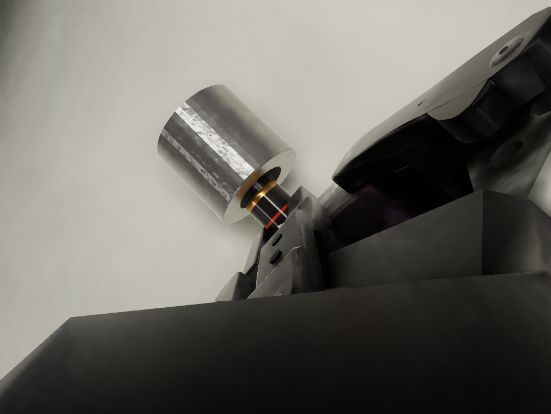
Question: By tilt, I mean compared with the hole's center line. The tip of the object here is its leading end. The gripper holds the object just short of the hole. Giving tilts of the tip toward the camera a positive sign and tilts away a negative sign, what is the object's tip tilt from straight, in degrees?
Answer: +7°
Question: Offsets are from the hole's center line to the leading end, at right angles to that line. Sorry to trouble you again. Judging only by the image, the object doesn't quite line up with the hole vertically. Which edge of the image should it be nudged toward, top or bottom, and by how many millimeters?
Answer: Top, 1.8 mm
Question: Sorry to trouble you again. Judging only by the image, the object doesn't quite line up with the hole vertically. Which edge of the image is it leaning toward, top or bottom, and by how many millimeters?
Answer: Bottom, 1.8 mm
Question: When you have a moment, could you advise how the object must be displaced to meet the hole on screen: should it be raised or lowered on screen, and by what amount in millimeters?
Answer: Raised, 1.8 mm
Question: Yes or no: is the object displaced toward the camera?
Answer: Yes
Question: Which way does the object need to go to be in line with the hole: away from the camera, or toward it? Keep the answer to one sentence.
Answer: It needs to go away from the camera.
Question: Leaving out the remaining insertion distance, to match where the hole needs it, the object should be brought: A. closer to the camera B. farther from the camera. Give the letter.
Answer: B
